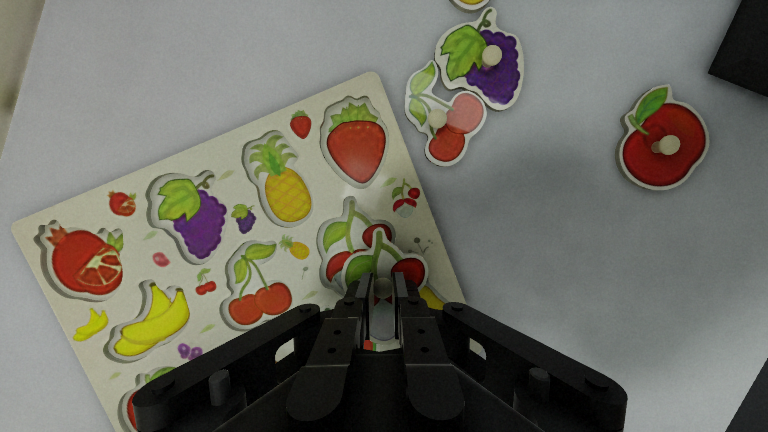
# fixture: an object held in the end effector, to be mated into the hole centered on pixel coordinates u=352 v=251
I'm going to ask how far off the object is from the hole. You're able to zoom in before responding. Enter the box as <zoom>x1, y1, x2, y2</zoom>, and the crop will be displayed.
<zoom>280, 170, 540, 430</zoom>
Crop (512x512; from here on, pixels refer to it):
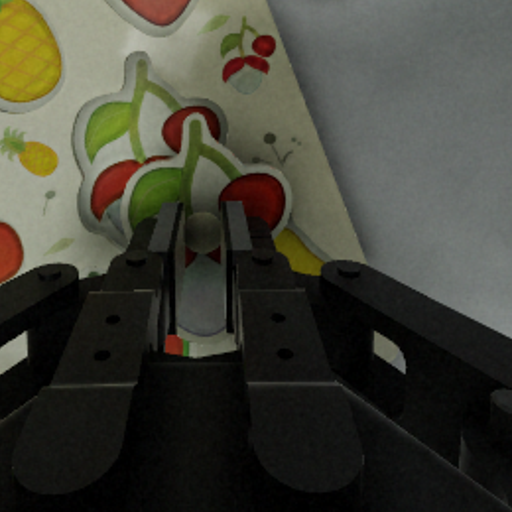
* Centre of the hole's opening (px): (143, 159)
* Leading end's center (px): (198, 229)
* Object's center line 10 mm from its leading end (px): (198, 240)
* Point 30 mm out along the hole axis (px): (129, 180)
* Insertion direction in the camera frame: [0.02, -0.08, 1.00]
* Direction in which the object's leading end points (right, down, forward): [0.01, -0.07, 1.00]
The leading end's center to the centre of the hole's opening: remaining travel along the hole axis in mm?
Unclear when looking along the axis: about 9 to 29 mm. A look from the side would help.
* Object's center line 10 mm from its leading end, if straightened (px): (198, 240)
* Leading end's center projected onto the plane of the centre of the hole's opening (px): (200, 211)
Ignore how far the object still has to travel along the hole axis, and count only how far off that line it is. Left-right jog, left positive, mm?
26 mm
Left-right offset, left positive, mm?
-26 mm
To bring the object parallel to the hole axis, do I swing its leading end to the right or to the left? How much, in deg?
0 degrees
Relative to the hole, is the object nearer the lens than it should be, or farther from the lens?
Farther
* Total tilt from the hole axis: 0 degrees
